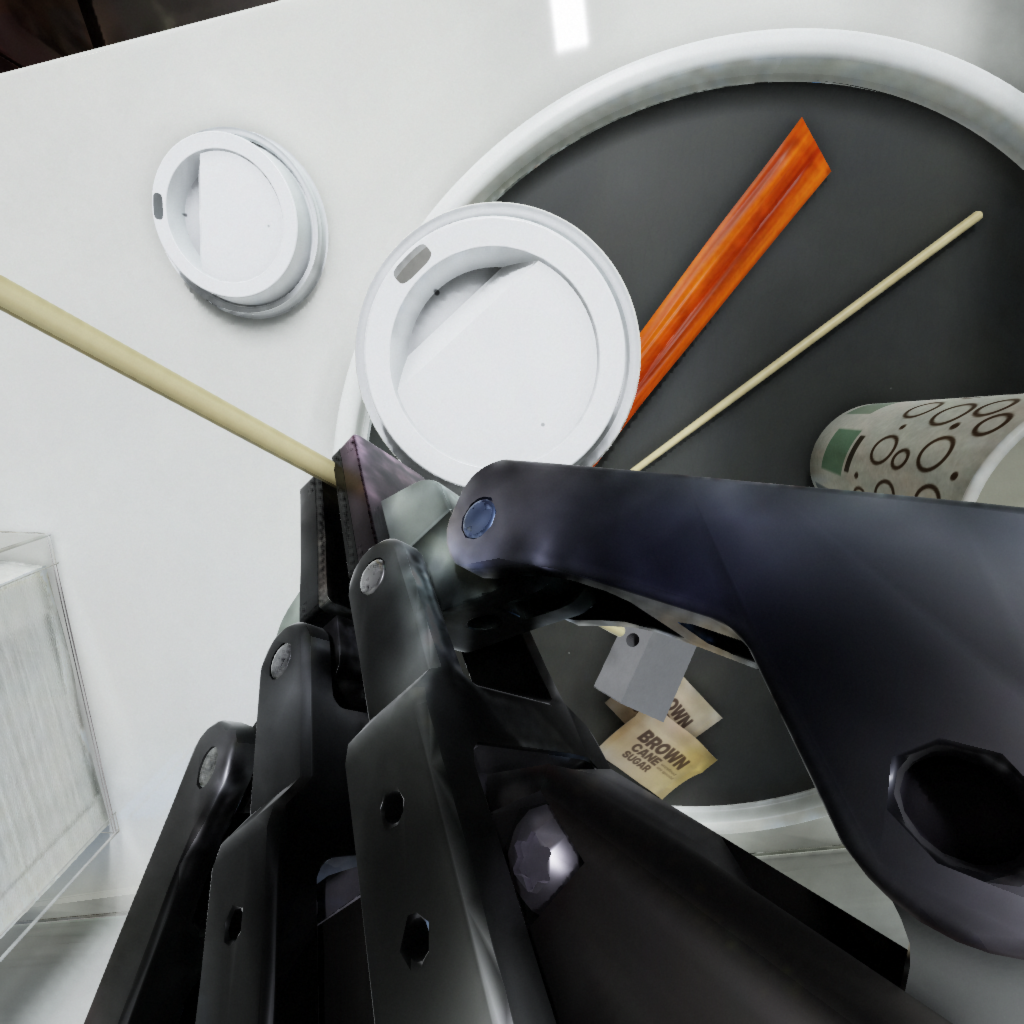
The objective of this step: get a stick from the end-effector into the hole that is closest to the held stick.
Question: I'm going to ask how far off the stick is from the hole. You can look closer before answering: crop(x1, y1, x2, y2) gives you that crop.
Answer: crop(610, 590, 710, 690)
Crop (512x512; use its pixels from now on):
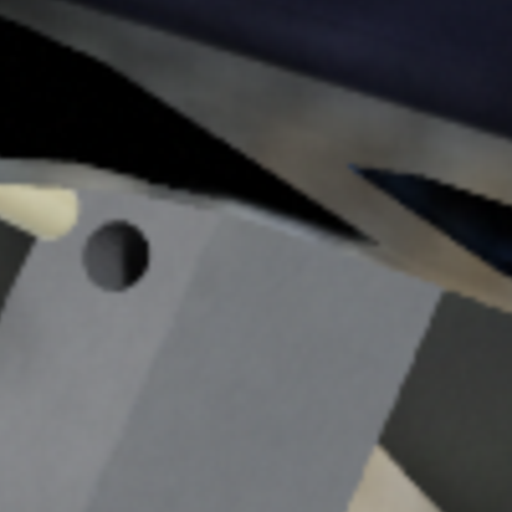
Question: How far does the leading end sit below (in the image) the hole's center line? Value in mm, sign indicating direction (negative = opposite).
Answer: 3
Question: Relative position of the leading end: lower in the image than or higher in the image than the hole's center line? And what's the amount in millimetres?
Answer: 3 mm lower
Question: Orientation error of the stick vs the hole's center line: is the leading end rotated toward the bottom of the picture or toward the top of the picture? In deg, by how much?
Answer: Unclear from this view: somewhere between 21 degrees up and 22 degrees down. A closer look or another angle would help.
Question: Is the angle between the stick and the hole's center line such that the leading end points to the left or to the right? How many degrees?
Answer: Hard to tell from this view: probably between 14 degrees left and 29 degrees right. I'd look again from closer, or from another side.
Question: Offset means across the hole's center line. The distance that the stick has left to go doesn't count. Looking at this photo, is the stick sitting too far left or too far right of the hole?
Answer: It's sitting too far right.
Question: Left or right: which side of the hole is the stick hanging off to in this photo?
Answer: right
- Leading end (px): (53, 211)
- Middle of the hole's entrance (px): (115, 256)
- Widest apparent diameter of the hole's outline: 72 px
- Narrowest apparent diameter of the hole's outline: 66 px
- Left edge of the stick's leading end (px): (26, 217)
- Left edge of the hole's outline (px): (83, 263)
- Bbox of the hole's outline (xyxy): [82, 220, 149, 291]
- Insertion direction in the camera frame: [0.60, 0.46, 0.65]
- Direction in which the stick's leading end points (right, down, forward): [0.59, 0.41, 0.69]
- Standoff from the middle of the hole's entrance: 21 mm
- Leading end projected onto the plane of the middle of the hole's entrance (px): (163, 284)
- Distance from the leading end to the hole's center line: 5 mm
